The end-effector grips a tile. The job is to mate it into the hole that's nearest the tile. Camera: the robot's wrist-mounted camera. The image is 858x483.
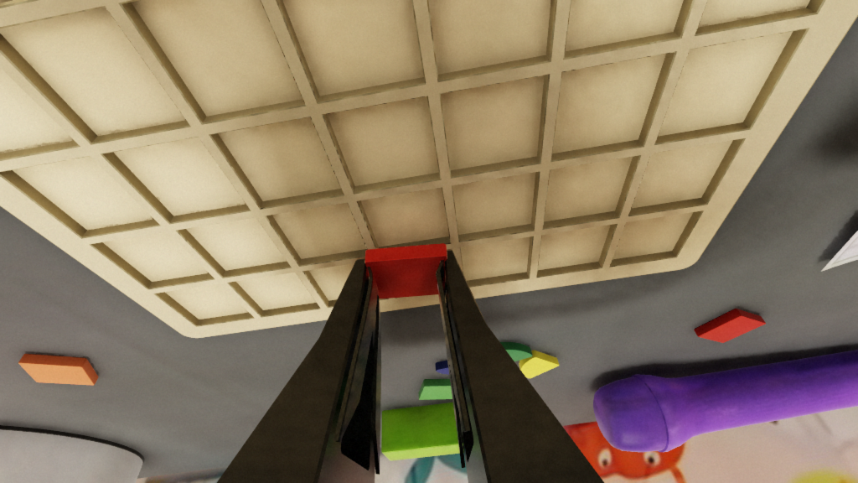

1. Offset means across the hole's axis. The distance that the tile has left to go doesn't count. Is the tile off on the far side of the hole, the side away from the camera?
Yes

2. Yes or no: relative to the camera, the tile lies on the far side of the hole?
Yes

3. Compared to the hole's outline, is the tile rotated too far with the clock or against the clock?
with

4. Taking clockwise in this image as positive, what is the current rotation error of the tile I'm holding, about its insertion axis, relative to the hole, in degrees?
+4°

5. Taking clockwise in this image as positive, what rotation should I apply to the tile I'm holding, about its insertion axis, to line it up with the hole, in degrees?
-4°

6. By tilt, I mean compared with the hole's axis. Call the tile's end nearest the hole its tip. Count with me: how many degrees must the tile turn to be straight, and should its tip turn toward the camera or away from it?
6 degrees, away from the camera.
